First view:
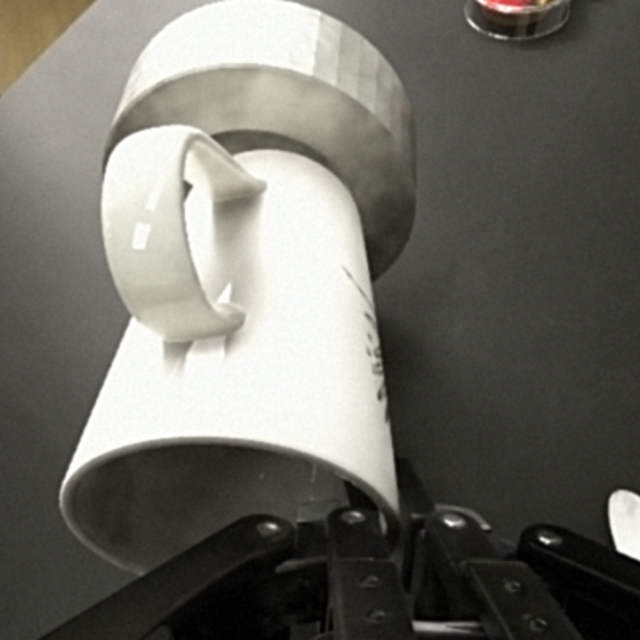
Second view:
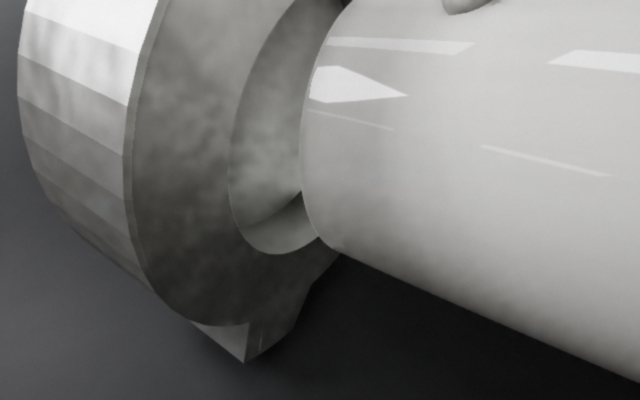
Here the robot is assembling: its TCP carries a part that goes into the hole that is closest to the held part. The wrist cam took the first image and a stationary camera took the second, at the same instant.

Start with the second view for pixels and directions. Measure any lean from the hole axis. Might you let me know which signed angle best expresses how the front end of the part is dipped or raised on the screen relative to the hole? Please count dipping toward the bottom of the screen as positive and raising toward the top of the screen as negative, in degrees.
+10°
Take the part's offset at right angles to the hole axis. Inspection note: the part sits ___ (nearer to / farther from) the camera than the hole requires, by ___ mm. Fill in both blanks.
Farther from, 5.1 mm
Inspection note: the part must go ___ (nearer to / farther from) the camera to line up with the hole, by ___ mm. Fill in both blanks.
Nearer to, 5.1 mm
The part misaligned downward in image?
No
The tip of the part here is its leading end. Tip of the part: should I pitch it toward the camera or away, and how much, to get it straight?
Toward, 4°
